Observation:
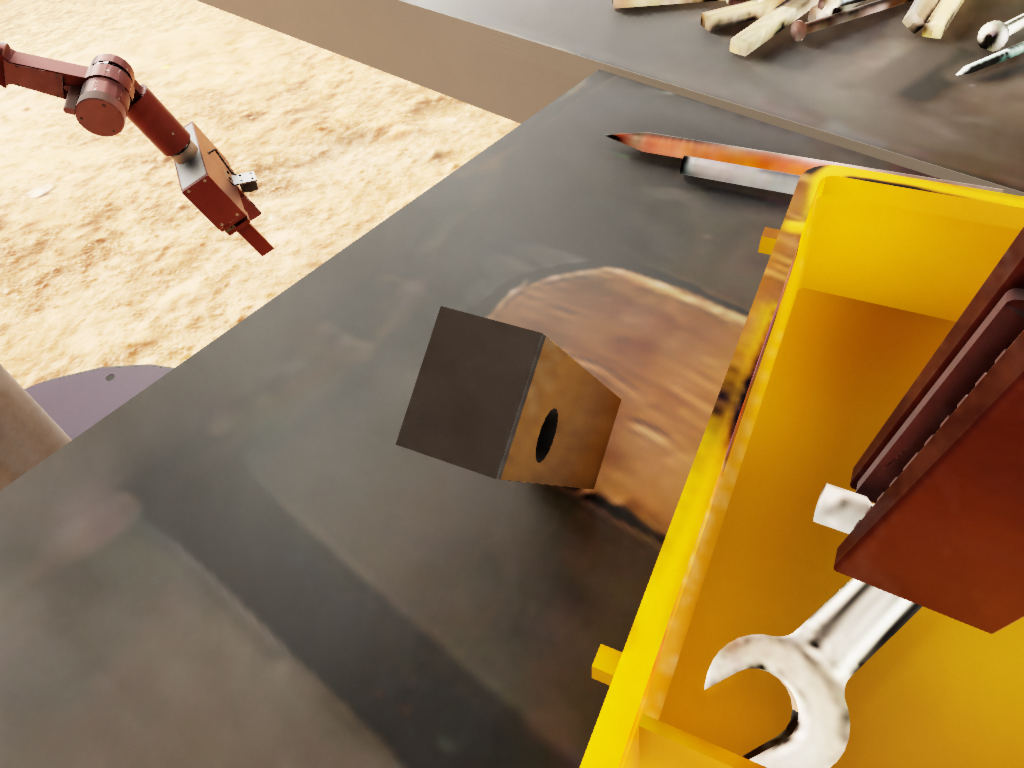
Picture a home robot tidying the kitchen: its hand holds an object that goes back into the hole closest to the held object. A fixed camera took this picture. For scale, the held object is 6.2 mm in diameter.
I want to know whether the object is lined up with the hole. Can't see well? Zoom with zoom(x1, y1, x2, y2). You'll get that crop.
zoom(390, 190, 930, 730)
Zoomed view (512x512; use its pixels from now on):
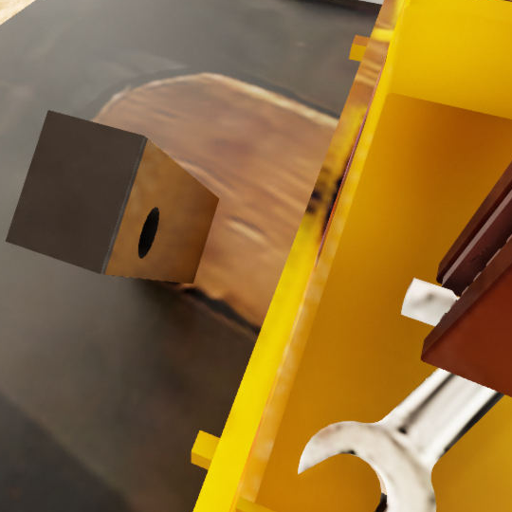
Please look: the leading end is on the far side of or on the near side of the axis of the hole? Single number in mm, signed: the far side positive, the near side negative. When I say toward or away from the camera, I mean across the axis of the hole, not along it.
-4.0
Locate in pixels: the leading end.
[405, 295]
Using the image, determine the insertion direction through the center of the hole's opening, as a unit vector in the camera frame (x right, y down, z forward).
[-0.91, -0.27, 0.33]
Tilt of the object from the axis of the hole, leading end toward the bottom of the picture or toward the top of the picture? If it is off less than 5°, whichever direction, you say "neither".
neither
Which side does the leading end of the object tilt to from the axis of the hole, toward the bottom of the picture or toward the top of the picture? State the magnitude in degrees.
2° up
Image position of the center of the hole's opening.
[148, 232]
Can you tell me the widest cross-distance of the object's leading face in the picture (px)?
39
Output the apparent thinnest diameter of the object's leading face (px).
5
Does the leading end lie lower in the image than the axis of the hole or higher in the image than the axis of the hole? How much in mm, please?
2.8 mm higher
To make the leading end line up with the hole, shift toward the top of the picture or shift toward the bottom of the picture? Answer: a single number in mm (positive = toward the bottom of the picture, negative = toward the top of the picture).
2.8
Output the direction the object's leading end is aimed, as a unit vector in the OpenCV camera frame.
[-0.91, -0.31, 0.28]
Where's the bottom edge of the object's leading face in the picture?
[399, 314]
